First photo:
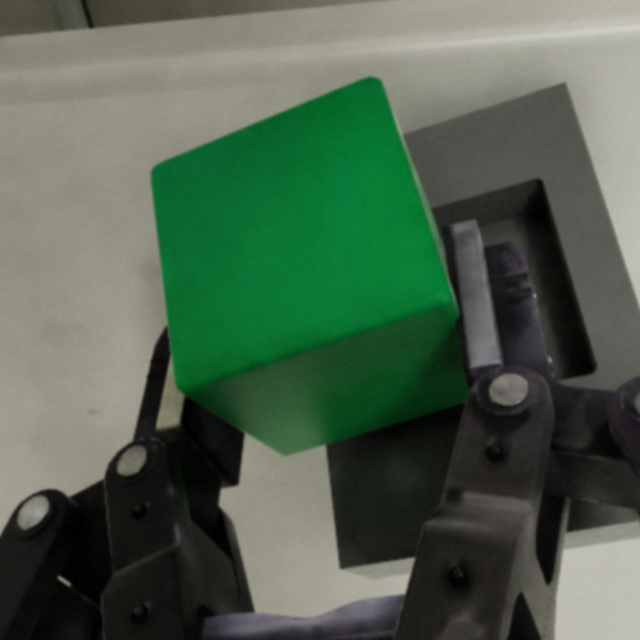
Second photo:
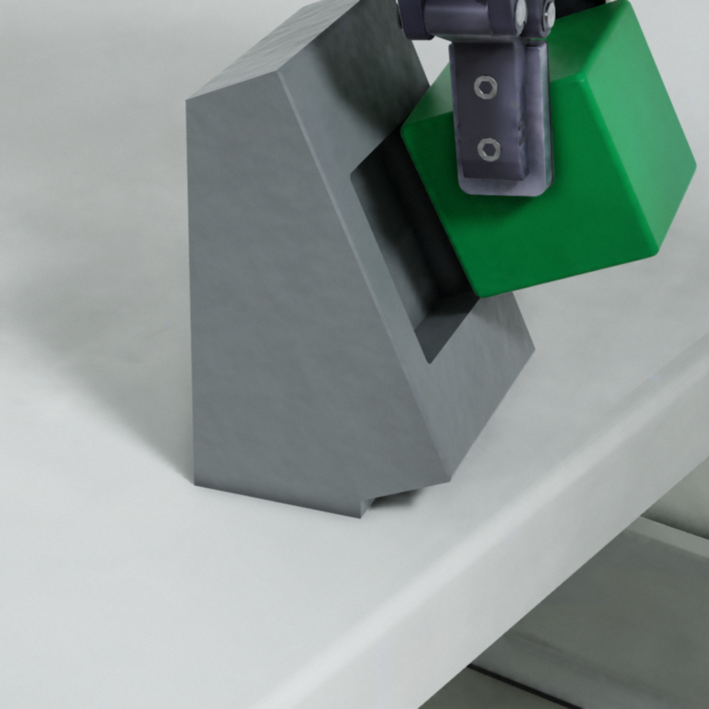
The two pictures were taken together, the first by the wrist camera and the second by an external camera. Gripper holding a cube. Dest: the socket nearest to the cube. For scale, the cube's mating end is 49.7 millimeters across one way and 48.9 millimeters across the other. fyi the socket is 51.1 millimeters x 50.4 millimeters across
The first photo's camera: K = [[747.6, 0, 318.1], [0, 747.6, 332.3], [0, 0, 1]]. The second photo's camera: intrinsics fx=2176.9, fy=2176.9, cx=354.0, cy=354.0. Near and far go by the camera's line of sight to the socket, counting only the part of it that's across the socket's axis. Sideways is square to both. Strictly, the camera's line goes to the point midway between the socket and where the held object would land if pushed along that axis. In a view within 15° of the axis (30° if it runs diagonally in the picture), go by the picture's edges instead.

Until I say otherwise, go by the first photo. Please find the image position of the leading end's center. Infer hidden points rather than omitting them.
(359, 330)

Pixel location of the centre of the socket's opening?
(458, 295)

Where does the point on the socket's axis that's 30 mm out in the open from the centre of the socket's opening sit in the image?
(430, 233)

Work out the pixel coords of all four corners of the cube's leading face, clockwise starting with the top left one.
(248, 276), (431, 209), (493, 396), (281, 460)

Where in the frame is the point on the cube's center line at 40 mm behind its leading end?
(298, 249)

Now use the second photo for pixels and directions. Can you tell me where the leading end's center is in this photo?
(464, 173)

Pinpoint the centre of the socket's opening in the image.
(423, 232)

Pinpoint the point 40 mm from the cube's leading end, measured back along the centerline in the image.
(607, 133)

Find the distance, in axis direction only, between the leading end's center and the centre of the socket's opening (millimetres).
5.6 mm

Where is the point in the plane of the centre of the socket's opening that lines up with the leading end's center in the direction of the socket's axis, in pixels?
(445, 179)

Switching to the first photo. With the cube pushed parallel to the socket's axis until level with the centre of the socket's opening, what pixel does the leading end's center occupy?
(366, 339)

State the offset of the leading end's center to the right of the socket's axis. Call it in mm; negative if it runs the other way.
-23.8

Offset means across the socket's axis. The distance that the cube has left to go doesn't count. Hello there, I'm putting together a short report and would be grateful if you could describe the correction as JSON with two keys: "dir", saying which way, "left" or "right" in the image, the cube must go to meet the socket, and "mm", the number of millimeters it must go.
{"dir": "right", "mm": 23.8}

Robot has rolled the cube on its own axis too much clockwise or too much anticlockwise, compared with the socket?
anticlockwise

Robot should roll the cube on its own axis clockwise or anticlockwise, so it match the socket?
clockwise

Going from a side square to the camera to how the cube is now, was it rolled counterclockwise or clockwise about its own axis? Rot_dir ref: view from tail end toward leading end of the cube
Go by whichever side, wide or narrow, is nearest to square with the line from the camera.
Clockwise

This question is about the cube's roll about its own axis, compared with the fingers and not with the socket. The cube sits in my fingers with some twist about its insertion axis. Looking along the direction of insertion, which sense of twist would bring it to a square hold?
Clockwise

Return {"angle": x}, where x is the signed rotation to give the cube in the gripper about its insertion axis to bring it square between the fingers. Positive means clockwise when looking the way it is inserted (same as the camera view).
{"angle": 7}

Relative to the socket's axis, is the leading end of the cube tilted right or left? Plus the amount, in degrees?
Left, 1°

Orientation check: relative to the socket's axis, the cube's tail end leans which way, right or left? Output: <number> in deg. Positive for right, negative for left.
1

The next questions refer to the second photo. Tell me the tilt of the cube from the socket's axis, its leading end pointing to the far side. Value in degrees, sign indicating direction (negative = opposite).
1
